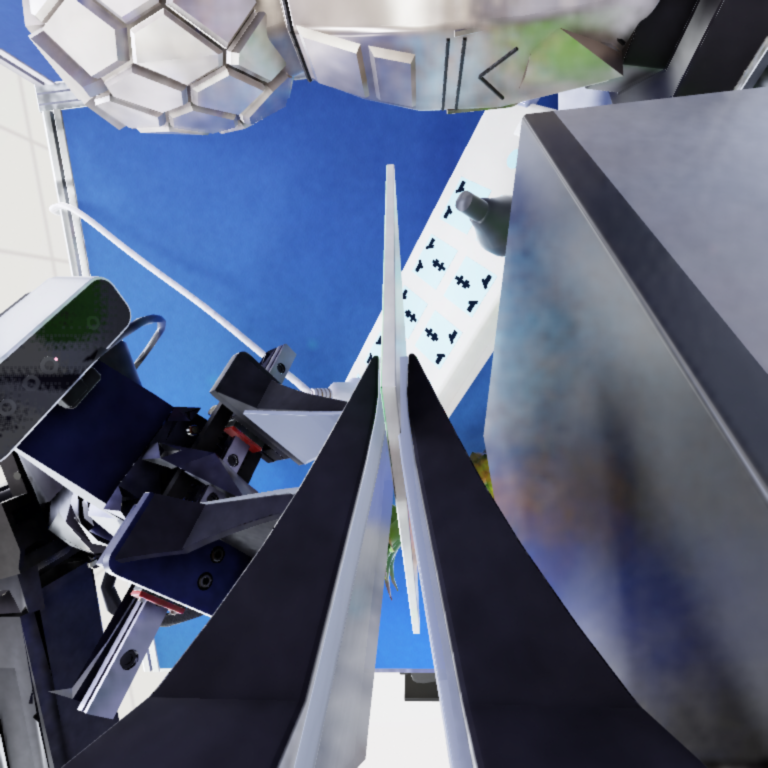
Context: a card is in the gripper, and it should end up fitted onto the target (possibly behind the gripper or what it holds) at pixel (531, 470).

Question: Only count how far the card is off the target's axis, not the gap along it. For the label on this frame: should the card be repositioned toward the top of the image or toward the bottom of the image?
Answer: Bottom

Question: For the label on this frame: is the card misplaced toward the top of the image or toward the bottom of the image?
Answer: Top

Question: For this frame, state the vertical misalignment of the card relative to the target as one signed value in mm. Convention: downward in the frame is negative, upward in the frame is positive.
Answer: +19.6 mm

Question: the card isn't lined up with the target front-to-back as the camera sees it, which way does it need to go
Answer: forward, toward the camera
